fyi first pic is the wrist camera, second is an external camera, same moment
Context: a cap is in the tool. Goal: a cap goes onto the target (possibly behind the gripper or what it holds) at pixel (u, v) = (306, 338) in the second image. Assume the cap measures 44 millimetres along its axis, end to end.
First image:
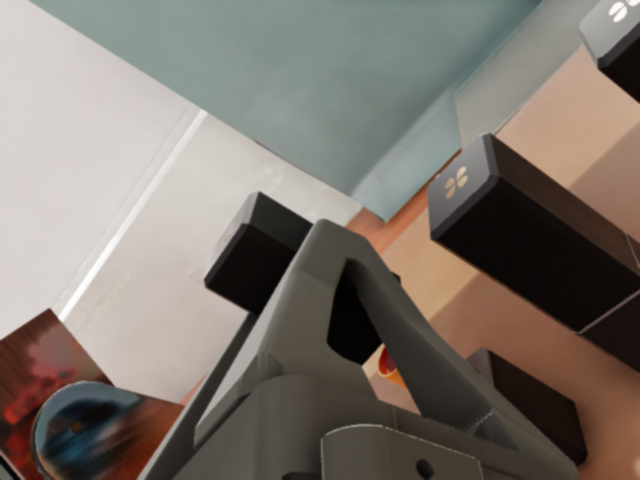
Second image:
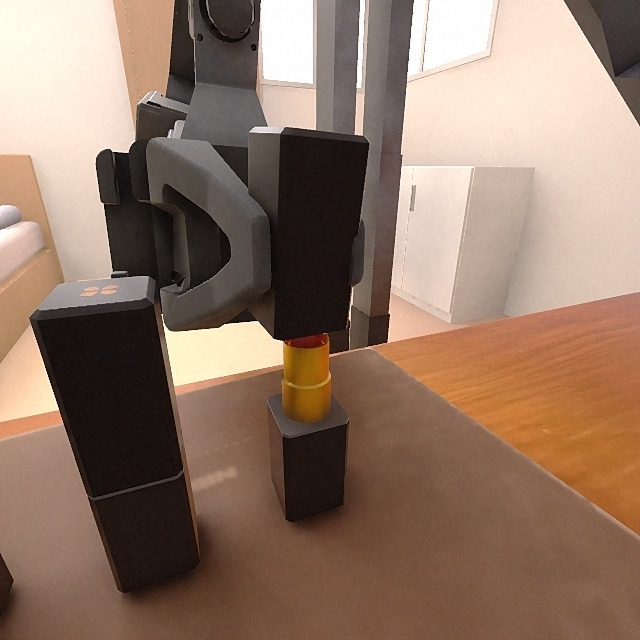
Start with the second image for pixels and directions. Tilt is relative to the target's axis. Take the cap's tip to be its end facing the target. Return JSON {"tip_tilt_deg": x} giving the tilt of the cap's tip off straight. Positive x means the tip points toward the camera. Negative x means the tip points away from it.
{"tip_tilt_deg": -3}
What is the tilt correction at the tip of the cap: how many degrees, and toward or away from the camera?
3° toward the camera
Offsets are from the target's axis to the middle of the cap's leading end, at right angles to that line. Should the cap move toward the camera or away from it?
away
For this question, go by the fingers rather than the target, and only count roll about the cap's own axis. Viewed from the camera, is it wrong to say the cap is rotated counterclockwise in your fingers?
No
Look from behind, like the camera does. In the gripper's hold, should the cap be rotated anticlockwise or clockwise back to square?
It should be rotated clockwise by 8 degrees.
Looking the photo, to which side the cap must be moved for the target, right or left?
Right
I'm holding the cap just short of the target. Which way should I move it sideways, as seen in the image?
Right.
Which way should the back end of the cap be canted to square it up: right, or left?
It should be canted left.
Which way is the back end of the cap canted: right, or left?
It's canted right.
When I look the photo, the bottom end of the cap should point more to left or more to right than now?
right
